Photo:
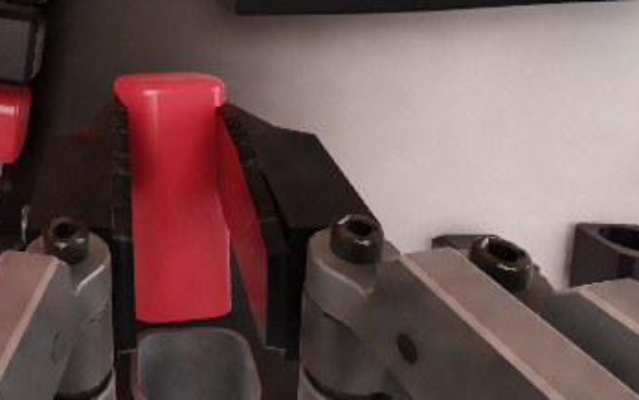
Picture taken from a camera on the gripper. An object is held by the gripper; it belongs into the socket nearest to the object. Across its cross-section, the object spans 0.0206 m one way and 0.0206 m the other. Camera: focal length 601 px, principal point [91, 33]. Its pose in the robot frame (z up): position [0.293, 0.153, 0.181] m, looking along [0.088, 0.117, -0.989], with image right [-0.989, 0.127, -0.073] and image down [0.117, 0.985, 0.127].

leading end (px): [173, 295]
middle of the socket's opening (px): [192, 365]
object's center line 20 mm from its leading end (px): [170, 200]
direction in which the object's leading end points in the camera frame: [0.03, 1.00, 0.02]
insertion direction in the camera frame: [0.06, 0.99, 0.12]
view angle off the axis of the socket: 54°
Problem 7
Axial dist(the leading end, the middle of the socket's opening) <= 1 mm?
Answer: no
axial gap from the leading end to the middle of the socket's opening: 15.6 mm
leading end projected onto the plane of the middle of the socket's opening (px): [176, 364]
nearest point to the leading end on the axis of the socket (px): [189, 296]
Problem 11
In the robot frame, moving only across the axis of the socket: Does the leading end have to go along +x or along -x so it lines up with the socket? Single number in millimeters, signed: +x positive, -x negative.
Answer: -3.3
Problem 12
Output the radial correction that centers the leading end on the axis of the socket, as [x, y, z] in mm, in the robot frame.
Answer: [-3.3, 0.2, 0.3]
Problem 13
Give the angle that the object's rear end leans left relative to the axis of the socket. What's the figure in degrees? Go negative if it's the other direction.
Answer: -1
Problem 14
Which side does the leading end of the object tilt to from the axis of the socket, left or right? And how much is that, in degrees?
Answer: 1° left
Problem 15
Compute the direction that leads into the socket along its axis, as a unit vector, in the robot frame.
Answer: [0.07, 1.00, 0.00]
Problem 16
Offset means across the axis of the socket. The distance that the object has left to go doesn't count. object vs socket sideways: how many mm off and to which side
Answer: 3.3 mm, left
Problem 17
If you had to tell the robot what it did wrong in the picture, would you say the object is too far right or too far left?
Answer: I'd say it's too far left.
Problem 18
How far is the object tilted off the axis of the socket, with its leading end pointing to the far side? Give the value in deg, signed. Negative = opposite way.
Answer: -6
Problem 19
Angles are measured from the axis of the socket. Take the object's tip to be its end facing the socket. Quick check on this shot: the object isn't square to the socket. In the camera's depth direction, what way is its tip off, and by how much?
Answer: Toward the camera, 6°
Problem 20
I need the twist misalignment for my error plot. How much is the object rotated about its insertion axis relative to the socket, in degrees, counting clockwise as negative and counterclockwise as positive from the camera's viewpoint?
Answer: 12°
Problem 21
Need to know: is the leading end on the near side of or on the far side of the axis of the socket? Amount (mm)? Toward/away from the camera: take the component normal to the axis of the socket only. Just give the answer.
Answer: 0.1 mm to the far side
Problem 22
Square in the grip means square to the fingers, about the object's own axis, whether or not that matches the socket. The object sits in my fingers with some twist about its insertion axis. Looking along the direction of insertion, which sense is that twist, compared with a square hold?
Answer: Counterclockwise
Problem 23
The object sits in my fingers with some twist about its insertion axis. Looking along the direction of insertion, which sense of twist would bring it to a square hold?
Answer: Clockwise
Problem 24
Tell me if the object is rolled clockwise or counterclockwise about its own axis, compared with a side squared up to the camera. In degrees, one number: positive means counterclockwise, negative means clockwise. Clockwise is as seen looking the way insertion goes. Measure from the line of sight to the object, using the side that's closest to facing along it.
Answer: 14
